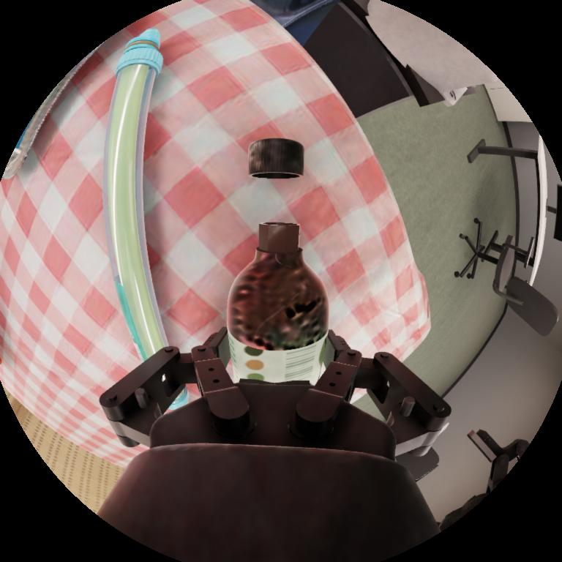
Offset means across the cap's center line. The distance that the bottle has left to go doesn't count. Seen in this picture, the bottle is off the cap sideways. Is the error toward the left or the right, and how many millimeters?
Toward the right, 3 mm
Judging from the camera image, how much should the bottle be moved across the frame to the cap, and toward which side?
3 mm toward the left
